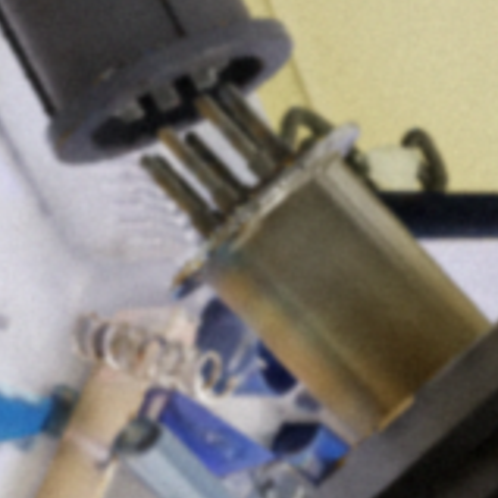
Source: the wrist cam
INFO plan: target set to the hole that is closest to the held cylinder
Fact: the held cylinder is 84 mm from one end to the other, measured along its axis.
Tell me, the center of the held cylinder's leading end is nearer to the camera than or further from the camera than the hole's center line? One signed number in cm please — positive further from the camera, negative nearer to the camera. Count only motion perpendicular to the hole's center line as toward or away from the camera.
-0.23

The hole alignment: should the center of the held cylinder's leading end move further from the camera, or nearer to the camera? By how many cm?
0.23 cm further

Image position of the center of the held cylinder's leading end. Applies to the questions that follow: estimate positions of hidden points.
[182, 123]

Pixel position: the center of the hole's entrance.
[177, 103]

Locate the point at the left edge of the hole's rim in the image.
[91, 145]

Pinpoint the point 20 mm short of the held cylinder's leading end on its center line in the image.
[306, 255]

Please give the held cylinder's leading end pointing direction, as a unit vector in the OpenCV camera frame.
[-0.67, -0.73, -0.12]

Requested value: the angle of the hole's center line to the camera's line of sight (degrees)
77.4

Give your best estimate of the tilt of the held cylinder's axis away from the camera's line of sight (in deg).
79.6

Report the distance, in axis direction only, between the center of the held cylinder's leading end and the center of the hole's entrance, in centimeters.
0.27

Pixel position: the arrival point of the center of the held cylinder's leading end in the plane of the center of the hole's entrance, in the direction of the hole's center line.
[171, 101]
